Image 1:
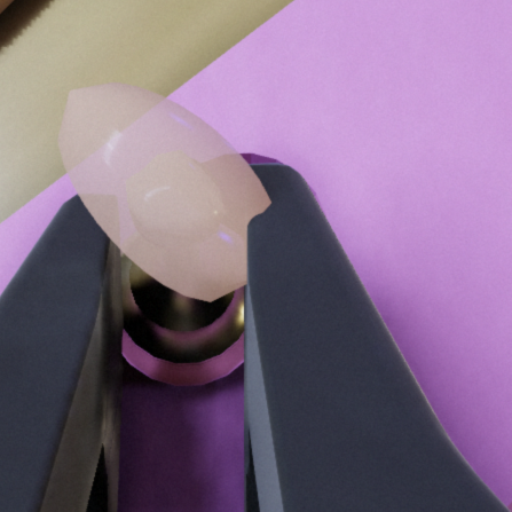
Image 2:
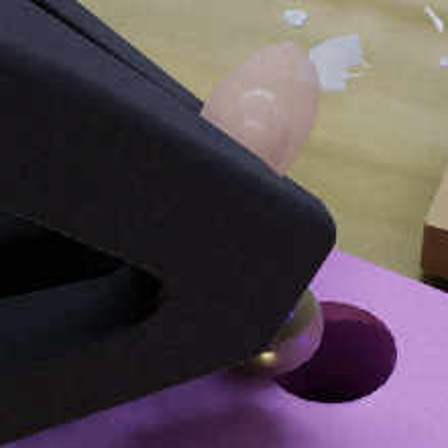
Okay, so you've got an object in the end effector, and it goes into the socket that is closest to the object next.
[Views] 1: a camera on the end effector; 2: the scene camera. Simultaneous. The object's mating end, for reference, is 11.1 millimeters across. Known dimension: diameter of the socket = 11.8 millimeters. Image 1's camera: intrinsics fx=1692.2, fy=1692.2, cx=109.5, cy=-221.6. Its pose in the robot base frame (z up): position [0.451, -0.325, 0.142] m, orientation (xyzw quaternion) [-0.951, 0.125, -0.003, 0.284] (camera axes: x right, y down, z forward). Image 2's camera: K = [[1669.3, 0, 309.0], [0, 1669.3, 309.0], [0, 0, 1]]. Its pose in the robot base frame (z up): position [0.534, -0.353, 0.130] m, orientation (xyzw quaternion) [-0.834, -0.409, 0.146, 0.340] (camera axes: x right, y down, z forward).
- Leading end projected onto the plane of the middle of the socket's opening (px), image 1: (185, 304)
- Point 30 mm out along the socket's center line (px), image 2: (346, 75)
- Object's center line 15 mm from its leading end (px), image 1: (179, 239)
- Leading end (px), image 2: (257, 331)
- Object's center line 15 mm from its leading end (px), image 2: (256, 205)
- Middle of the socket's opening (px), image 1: (243, 233)
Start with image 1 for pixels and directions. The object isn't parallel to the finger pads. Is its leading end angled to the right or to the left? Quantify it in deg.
0 degrees
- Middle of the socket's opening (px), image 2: (328, 351)
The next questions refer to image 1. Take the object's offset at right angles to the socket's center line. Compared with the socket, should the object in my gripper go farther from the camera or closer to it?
It should go farther from the camera.
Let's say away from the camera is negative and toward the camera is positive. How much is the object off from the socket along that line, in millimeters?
+5 mm
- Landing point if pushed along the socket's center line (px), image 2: (257, 333)
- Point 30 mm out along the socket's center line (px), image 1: (244, 64)
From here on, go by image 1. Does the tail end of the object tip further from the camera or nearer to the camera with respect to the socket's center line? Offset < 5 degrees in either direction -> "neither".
neither
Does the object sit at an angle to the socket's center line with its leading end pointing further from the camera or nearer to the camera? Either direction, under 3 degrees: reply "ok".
ok
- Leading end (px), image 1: (185, 302)
